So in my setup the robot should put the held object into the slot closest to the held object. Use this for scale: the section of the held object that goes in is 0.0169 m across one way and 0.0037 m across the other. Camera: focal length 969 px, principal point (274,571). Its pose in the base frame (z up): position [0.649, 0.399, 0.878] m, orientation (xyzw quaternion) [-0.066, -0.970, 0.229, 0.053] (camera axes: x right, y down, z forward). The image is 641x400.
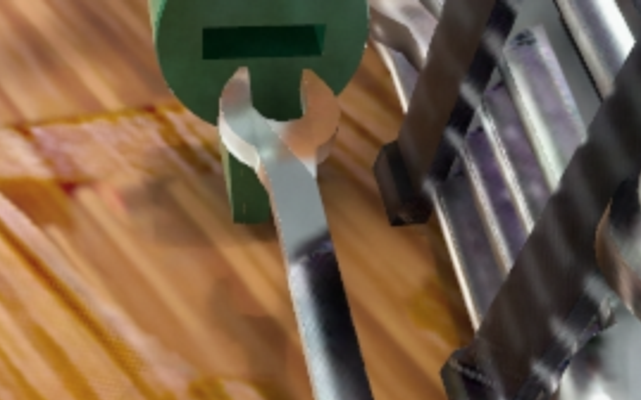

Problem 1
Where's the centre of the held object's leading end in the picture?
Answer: (270,76)

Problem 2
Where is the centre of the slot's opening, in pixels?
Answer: (263,42)

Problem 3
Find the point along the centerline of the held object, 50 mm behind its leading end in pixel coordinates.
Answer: (336,371)

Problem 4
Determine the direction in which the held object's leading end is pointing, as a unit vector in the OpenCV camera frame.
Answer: [-0.17, -0.92, 0.35]

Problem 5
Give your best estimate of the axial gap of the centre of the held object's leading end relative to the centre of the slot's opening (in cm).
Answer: 0.79 cm

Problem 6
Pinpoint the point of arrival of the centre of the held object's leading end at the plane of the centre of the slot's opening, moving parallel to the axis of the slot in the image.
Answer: (262,41)

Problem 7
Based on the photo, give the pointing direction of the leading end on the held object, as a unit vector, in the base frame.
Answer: [0.02, -0.99, 0.10]

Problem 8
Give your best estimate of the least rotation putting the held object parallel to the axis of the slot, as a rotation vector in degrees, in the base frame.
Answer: [6, 0, -1]

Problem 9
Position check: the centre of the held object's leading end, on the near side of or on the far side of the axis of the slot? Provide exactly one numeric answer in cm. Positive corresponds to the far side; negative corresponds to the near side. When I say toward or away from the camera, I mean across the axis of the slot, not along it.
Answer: -0.01

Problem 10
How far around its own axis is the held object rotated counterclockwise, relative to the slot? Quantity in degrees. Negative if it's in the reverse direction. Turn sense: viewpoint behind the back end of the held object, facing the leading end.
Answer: -1.7

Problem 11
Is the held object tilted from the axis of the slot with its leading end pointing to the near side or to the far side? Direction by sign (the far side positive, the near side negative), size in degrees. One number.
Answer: -5.7

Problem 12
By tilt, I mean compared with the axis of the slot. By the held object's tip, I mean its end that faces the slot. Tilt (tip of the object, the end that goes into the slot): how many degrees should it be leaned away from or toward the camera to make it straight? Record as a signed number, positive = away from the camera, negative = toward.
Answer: 5.7°

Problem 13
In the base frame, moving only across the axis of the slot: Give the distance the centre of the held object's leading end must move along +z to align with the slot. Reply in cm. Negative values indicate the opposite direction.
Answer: -0.01
